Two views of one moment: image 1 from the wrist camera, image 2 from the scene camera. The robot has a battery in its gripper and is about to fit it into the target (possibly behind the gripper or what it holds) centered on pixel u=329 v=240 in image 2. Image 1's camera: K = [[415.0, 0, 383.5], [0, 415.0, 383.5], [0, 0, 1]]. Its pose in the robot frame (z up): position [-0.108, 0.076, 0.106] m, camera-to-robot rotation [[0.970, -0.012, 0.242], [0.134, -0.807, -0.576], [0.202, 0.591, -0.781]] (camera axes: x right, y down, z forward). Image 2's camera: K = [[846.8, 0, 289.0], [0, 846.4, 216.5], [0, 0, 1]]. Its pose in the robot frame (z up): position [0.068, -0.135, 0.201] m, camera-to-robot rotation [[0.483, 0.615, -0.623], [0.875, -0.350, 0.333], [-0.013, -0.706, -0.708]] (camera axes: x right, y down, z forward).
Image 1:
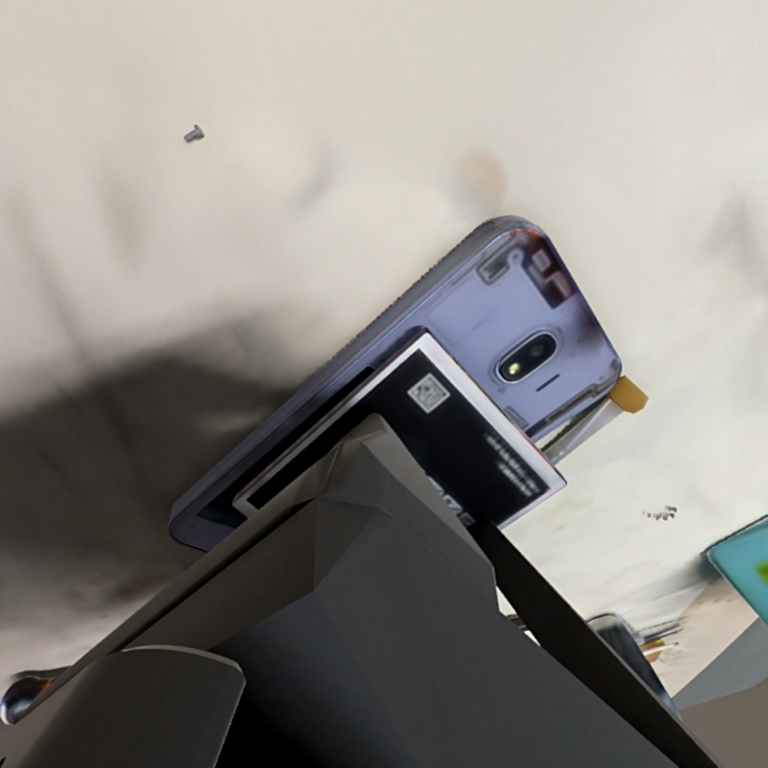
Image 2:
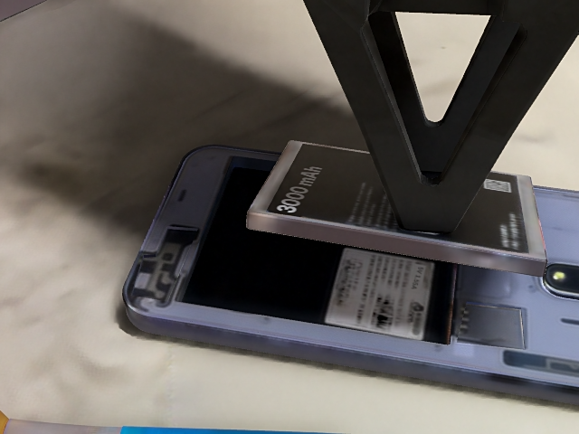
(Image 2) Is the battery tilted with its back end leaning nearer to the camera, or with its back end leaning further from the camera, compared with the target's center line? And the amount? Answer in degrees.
21° further
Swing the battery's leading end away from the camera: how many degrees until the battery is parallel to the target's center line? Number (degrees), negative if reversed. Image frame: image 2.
+21
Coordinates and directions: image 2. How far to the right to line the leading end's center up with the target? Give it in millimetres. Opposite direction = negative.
-20
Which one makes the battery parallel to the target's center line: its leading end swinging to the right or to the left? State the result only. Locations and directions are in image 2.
right
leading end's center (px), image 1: (396, 485)
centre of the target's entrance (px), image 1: (349, 486)
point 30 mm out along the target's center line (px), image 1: (362, 565)
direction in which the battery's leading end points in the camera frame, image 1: [0.02, -0.34, 0.94]
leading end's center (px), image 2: (399, 207)
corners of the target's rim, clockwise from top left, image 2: (232, 154), (466, 185), (451, 346), (174, 301)
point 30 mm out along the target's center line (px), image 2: (331, 167)
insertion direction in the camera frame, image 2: [0.01, 0.71, 0.71]
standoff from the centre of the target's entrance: 15 mm
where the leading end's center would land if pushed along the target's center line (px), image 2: (395, 242)
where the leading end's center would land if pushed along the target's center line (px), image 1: (385, 449)
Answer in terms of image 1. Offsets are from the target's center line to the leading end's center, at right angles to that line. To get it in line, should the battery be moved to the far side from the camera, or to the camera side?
To the far side from the camera, 14 mm.
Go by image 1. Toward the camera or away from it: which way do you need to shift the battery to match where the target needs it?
Away
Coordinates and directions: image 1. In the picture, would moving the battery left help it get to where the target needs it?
Yes
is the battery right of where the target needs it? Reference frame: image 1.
yes
